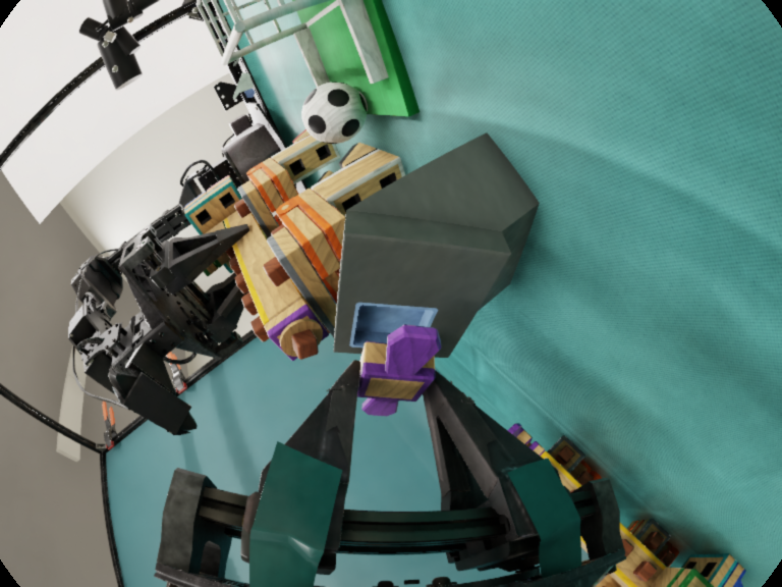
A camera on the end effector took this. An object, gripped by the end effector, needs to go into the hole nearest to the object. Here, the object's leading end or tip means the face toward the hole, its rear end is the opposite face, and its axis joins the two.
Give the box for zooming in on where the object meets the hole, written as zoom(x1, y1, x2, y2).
zoom(320, 270, 470, 420)
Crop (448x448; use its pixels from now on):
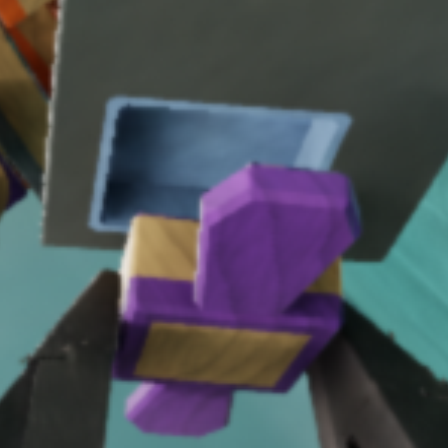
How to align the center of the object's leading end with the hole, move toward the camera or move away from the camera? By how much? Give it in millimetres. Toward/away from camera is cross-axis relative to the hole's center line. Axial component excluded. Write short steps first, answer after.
Leading end at [219, 266], hole at [211, 177]
Gap along the axis ≈ 13.1 mm
Pushed straight in, it lands at [215, 198]
Its miss has a component of 21.3 px away from the camera
Scale that way ≈ 3.34 px/mm
Offset = 21.3 / 3.34 = 6.4 mm
Answer: Toward, 6.4 mm
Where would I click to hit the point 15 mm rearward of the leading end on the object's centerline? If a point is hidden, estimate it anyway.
[217, 352]
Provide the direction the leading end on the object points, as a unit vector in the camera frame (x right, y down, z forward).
[0.02, -0.79, 0.61]
